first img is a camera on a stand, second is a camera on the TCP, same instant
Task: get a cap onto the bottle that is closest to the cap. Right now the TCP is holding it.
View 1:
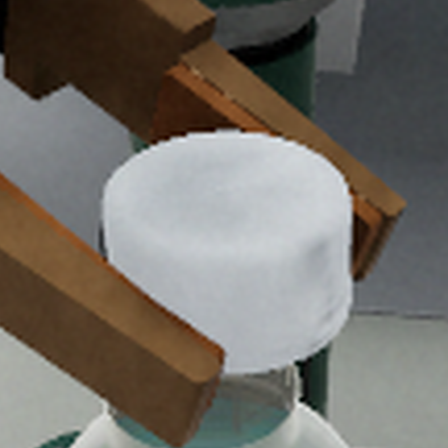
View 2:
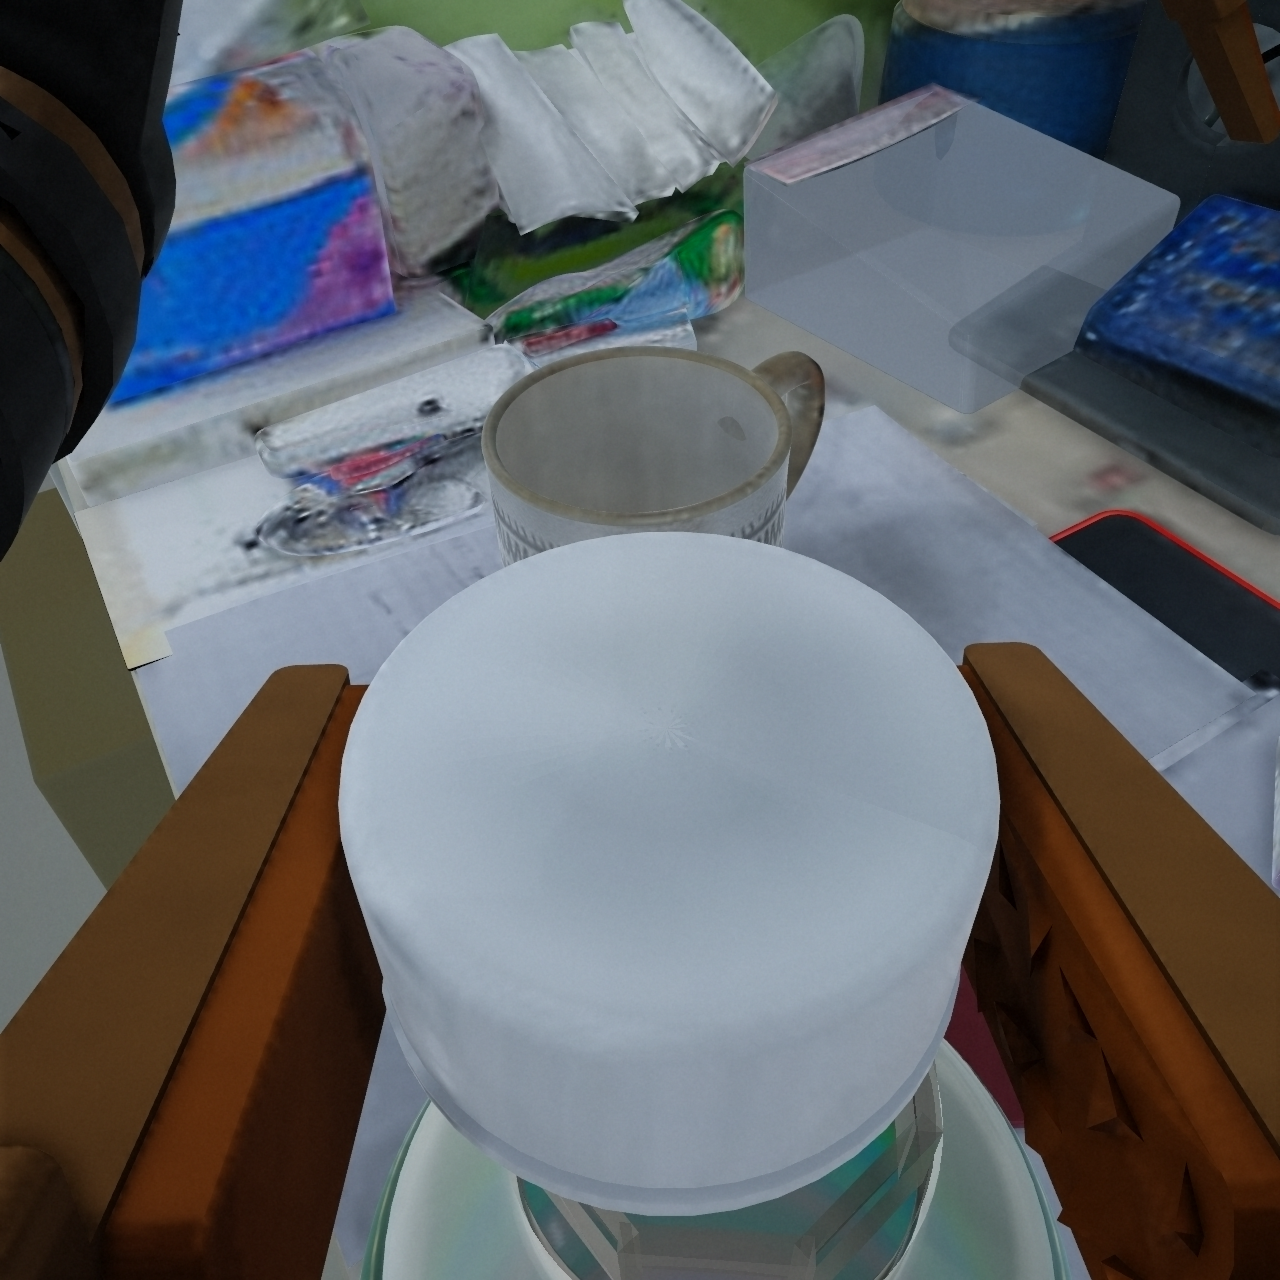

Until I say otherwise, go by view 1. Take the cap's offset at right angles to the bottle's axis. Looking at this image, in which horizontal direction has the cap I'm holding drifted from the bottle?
To the right.
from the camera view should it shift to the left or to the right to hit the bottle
to the left
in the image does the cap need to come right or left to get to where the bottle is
left
